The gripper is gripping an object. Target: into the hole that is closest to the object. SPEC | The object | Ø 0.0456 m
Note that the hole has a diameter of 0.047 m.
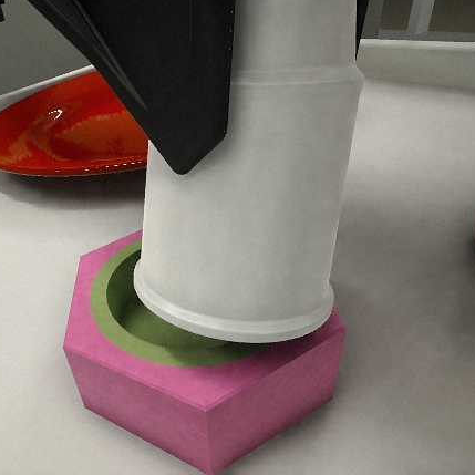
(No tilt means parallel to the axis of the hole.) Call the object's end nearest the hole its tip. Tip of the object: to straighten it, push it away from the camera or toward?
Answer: Away
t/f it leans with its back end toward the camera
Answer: false
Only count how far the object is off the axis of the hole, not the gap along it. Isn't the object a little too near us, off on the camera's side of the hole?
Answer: Yes
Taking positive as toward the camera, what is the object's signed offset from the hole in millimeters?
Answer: +10.5 mm
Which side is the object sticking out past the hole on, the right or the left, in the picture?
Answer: right
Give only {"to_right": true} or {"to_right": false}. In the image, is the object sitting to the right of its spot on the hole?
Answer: {"to_right": true}
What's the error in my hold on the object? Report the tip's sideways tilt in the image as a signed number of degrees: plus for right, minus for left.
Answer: -8°
